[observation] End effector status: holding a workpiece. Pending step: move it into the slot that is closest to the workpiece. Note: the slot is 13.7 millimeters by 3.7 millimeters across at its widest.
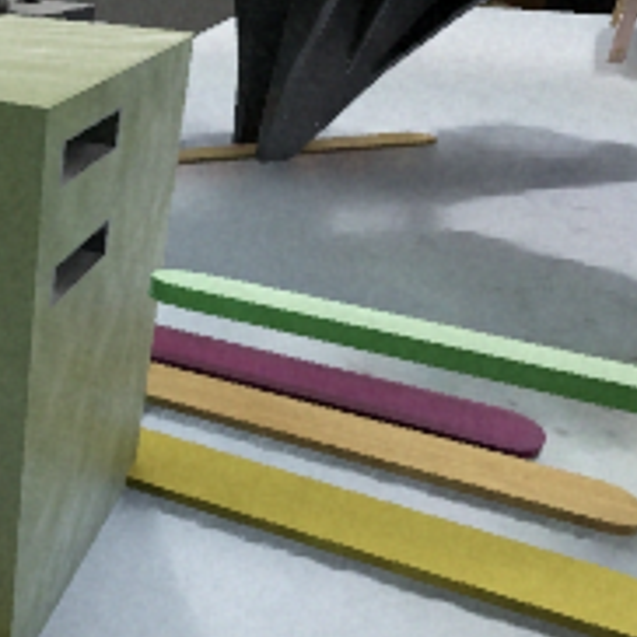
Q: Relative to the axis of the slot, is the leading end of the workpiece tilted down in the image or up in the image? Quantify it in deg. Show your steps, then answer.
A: Leading end at (153, 281)
30 mm back along its center line: (540, 367)
If it were straight, that would be at (539, 366)
The difference has a component of 0.2 px down in the image
At about 13.29 px/mm, that's 0.2 / 13.29 = 0.0 mm
Its back end leans asin(0.0 / 30) = 0° that way
So: 0°
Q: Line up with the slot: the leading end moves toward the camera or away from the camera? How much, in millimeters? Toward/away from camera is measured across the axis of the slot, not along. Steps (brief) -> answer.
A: Leading end at (153, 281), slot at (81, 260)
Gap along the axis ≈ 6.8 mm
Pushed straight in, it lands at (82, 265)
Its miss has a component of 2.0 px away from the camera
Scale that way ≈ 3.2 px/mm
Offset = 2.0 / 3.2 = 0.6 mm
So: 0.6 mm toward
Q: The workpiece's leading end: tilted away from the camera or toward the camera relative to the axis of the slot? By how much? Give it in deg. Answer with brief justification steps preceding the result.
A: If it were straight, the workpiece would be seen about 77° from end-on
It's seen about 76° from end-on
Its back end leans 77 - 76 = 1° toward the camera, so its leading end points away from the camera
So: 1° away
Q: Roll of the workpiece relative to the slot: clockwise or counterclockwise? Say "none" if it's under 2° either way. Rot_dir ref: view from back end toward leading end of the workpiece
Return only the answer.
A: clockwise
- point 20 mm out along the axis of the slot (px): (307, 310)
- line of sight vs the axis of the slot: 73°
